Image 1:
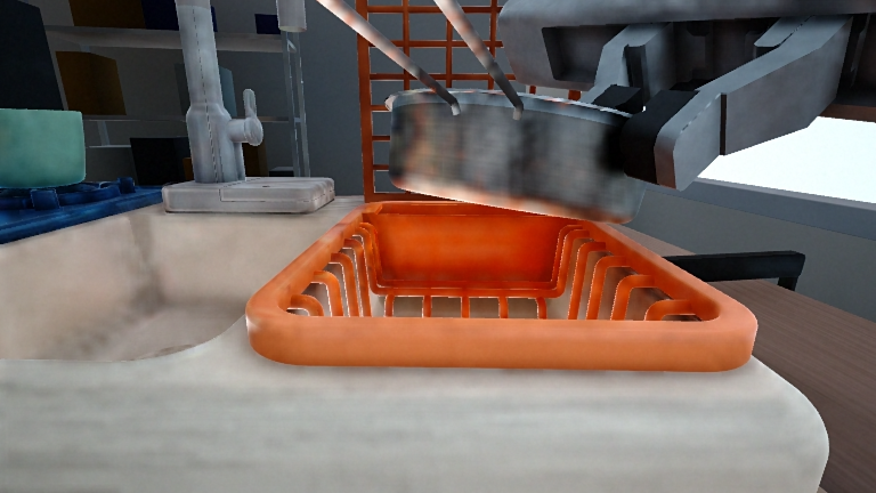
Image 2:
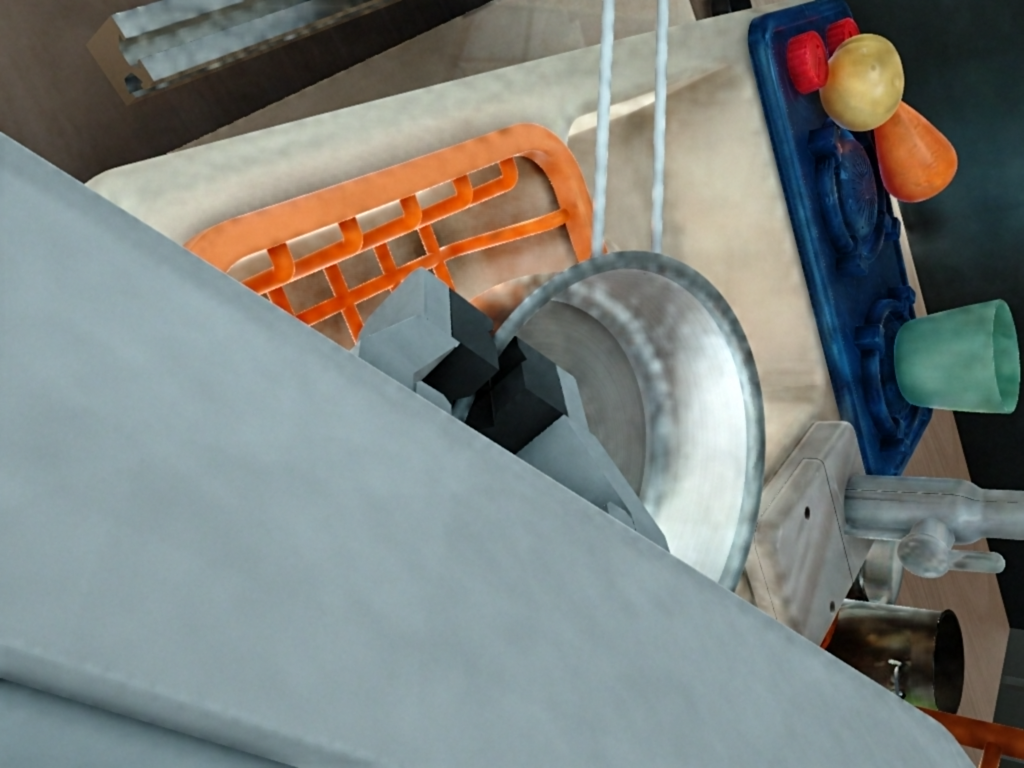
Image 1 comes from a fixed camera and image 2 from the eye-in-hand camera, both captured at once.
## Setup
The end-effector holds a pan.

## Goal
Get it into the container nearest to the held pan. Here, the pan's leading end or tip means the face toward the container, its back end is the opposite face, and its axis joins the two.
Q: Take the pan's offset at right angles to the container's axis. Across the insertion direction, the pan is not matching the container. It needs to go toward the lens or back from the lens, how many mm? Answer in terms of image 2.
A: Back from the lens, 12.7 mm.

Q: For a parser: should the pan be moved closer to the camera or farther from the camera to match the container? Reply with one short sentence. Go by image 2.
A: It should be moved farther from the camera.

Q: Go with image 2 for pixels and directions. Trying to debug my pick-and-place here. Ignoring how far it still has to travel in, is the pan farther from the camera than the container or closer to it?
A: Closer

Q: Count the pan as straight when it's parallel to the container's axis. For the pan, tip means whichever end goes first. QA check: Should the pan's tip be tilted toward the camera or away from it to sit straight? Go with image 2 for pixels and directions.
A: The tip should be tilted 3° toward the camera.

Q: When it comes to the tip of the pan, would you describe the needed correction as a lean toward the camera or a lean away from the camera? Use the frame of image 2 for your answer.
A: Toward

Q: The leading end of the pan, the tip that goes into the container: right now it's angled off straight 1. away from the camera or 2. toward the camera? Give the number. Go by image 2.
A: 1

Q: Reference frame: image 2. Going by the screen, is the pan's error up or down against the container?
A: The error is up on the screen.

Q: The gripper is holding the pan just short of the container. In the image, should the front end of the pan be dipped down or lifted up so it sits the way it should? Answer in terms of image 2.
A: down
